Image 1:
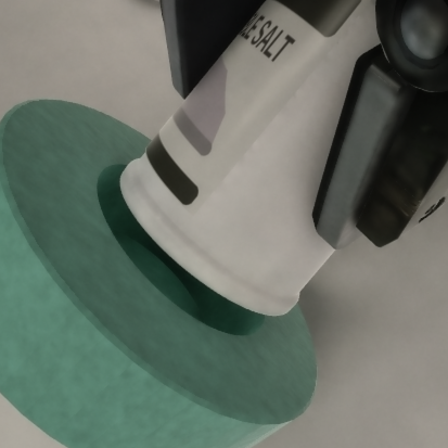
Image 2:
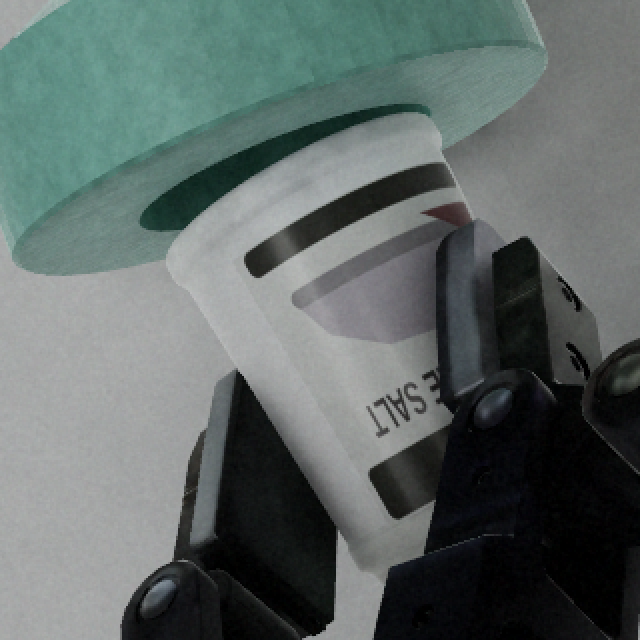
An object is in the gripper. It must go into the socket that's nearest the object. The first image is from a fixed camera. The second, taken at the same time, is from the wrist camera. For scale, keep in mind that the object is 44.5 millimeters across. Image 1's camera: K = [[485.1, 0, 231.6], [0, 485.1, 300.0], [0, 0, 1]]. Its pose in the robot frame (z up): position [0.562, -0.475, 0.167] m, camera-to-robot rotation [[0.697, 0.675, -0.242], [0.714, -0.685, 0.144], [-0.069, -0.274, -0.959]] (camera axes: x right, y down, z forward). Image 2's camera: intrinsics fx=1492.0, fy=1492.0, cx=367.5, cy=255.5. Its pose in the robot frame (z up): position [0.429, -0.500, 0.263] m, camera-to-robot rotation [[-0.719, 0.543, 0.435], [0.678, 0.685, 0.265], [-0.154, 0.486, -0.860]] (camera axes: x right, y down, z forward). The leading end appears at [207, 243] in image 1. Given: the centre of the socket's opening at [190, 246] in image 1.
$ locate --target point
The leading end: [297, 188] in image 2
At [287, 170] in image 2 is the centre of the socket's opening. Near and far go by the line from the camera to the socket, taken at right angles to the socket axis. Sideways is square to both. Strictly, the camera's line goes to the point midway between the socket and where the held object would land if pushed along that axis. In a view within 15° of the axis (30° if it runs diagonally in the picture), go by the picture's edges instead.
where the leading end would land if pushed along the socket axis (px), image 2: [291, 173]
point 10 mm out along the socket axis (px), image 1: [223, 214]
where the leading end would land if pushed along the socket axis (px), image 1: [200, 250]
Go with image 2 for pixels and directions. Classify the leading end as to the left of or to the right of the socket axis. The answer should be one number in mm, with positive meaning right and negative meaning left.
0.4
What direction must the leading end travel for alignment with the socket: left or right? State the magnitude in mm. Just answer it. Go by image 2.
0.4 mm left
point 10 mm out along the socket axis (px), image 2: [312, 234]
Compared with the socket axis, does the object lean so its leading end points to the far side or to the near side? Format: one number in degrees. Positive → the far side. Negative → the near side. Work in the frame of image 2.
1.2
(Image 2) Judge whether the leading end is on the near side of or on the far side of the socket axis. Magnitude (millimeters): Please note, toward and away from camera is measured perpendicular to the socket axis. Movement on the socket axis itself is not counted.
3.2 mm to the far side
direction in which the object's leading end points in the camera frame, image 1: [-0.64, 0.69, 0.34]
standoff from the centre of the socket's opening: 2.4 mm
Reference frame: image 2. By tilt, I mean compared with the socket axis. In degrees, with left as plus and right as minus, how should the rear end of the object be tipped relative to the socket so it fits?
+7.3°
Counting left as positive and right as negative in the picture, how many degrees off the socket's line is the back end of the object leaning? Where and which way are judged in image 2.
-7.3°
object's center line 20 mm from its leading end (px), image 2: [363, 307]
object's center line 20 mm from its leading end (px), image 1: [270, 169]
